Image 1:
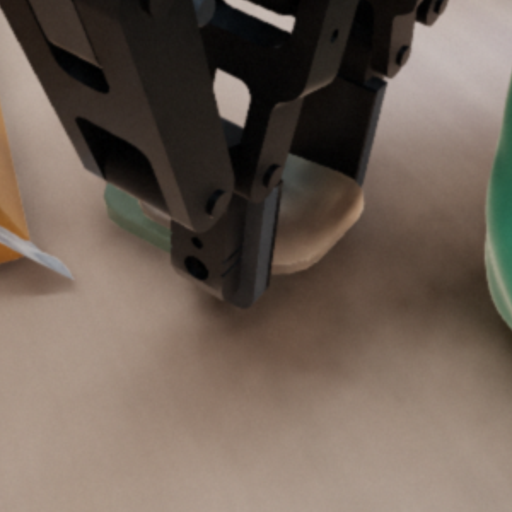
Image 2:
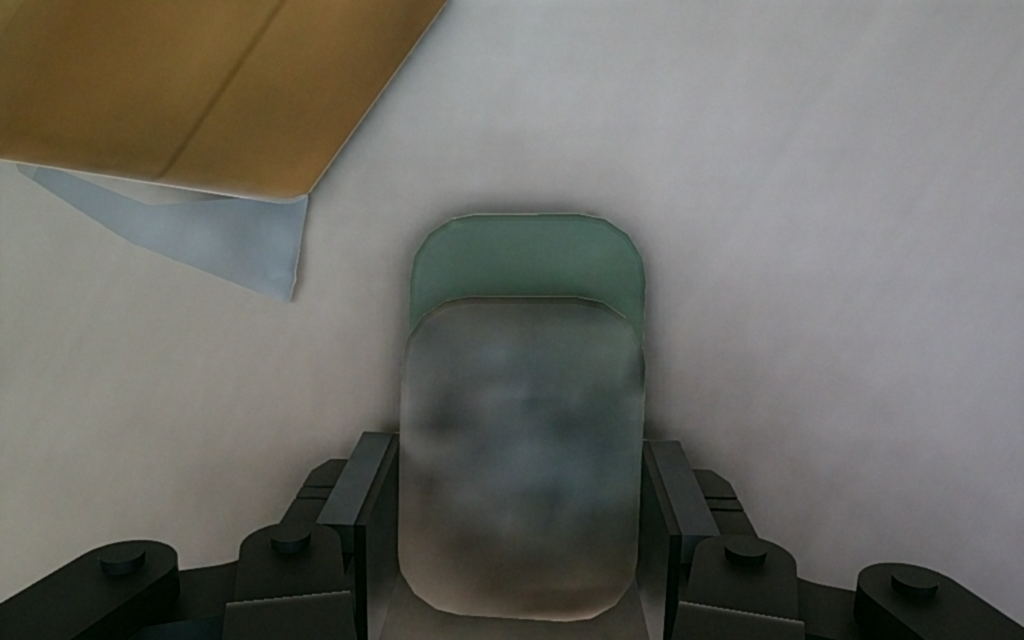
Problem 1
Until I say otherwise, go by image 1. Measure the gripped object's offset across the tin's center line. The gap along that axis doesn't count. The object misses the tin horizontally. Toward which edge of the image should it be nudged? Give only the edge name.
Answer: left
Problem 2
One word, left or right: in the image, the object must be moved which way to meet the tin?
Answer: left
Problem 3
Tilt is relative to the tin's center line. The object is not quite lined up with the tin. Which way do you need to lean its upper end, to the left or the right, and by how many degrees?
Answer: To the right, 3°
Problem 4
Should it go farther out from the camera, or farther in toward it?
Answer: Farther out from the camera, 8 mm.
